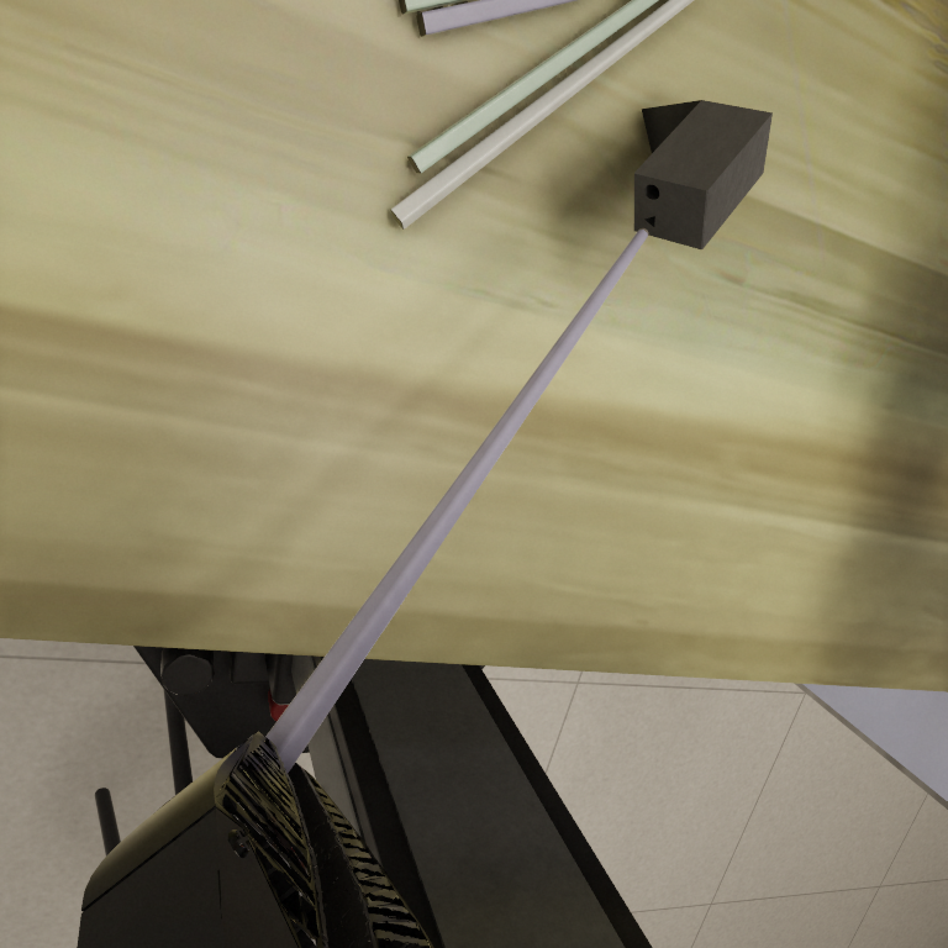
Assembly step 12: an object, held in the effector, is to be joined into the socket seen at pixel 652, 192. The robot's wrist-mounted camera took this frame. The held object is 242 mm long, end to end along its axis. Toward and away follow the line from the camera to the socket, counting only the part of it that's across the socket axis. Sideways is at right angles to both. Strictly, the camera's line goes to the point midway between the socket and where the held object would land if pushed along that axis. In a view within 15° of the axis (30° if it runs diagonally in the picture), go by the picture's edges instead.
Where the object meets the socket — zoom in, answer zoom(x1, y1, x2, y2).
zoom(580, 160, 710, 290)
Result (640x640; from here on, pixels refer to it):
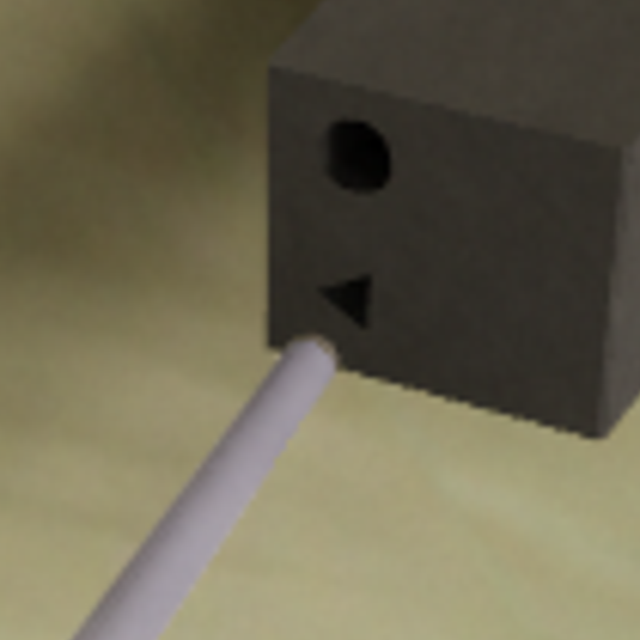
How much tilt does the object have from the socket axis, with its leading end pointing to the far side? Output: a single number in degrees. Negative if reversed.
5
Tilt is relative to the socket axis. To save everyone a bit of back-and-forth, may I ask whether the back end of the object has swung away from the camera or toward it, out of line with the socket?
Toward
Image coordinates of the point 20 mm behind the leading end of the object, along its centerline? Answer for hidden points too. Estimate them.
(205, 510)
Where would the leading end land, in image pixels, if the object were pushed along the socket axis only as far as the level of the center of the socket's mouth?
(371, 289)
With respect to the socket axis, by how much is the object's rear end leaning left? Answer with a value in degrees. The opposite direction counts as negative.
-4
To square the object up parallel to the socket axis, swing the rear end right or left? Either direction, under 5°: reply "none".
none
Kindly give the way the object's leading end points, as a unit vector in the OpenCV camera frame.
[0.50, -0.72, 0.48]
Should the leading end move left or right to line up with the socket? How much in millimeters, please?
7.5 mm left
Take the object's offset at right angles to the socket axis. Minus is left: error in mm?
7.5 mm
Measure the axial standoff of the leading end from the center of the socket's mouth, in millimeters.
8.8
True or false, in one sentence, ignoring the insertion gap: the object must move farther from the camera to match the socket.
False, it must not move farther from the camera.
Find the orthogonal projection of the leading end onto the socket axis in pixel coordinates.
(296, 222)
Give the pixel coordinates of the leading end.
(314, 355)
